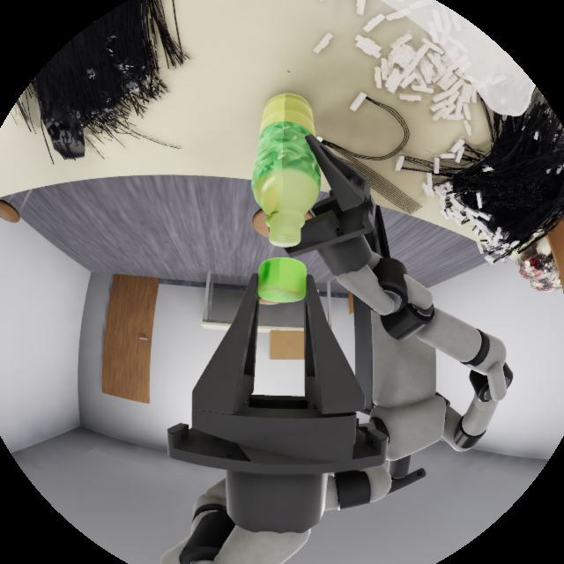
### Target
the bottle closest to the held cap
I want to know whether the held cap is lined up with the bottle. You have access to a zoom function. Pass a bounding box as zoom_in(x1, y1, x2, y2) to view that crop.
zoom_in(170, 160, 340, 330)
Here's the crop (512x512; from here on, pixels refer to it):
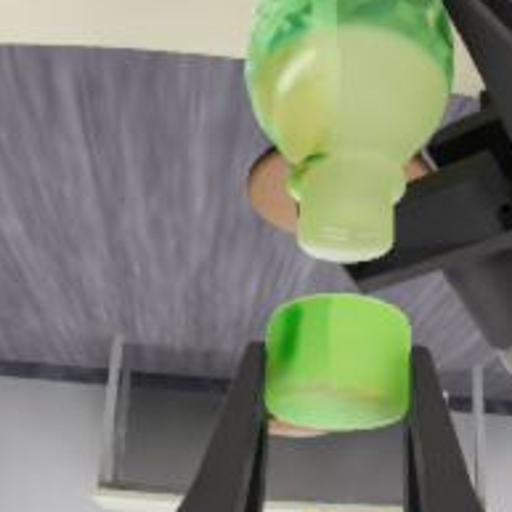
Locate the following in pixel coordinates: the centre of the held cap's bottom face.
(339, 326)
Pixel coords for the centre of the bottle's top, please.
(345, 241)
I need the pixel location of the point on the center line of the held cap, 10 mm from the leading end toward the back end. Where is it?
(337, 370)
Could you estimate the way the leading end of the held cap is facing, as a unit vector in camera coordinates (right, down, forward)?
[0.03, -0.93, 0.37]
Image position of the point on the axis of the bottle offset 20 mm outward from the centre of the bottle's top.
(344, 314)
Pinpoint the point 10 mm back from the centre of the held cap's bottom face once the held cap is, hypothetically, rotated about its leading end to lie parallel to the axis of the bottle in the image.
(338, 371)
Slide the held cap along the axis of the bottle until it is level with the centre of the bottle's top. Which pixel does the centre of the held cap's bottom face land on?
(341, 207)
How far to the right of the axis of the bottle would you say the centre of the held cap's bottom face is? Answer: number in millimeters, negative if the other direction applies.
-1.0
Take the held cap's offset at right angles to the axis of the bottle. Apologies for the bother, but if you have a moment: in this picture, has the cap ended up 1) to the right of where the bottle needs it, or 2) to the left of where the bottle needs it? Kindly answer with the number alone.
2
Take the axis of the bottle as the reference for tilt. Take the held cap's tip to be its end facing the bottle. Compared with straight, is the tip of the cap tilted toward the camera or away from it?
The tip is tilted 4° away from the camera.
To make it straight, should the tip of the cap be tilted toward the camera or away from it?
The tip should be tilted 4° toward the camera.
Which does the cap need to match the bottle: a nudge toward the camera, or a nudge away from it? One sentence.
It needs a nudge away from the camera.
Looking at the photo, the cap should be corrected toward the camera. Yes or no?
No
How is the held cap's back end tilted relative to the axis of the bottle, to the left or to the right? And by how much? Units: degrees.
left, 1 degree
